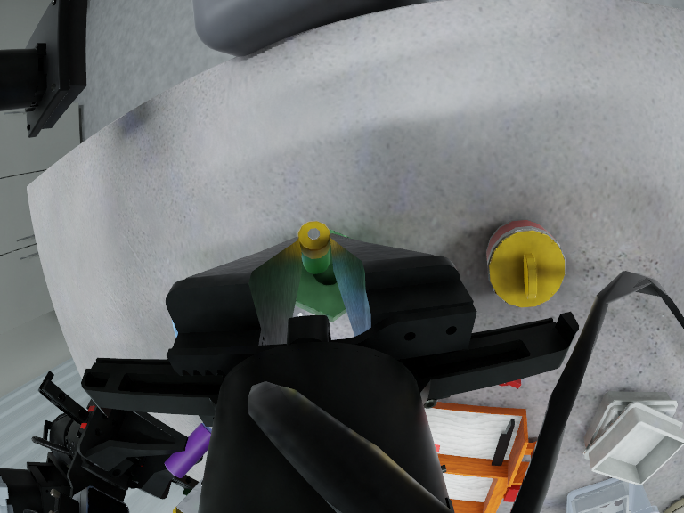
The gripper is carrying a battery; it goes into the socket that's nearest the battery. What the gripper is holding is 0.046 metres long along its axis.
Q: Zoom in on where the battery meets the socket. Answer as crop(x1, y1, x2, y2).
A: crop(250, 210, 350, 310)
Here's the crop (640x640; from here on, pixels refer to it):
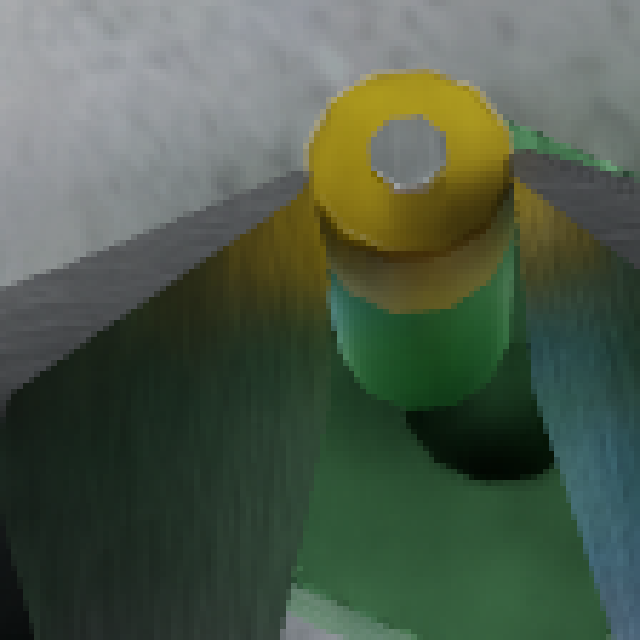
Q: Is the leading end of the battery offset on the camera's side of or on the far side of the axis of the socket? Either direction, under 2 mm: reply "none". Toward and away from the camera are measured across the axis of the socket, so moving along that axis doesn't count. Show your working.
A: Leading end at (423, 330), socket at (499, 384)
Gap along the axis ≈ 2.1 mm
Pushed straight in, it lands at (424, 337)
Its miss has a component of 49.5 px away from the camera
Scale that way ≈ 9.78 px/mm
Offset = 49.5 / 9.78 = 5.1 mm
Final answer: Far side
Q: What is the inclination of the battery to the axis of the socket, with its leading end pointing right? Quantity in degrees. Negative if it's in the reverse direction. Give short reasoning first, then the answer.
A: Leading end at (423, 330)
30 mm back along its center line: (414, 223)
If it were straight, that would be at (415, 227)
The difference has a component of 1.7 px left
At about 11.84 px/mm, that's 1.7 / 11.84 = 0.1 mm
Its back end leans asin(0.1 / 30) = 0° that way
Final answer: 0
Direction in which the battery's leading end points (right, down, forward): [-0.05, 0.32, 0.95]
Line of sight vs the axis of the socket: 16°
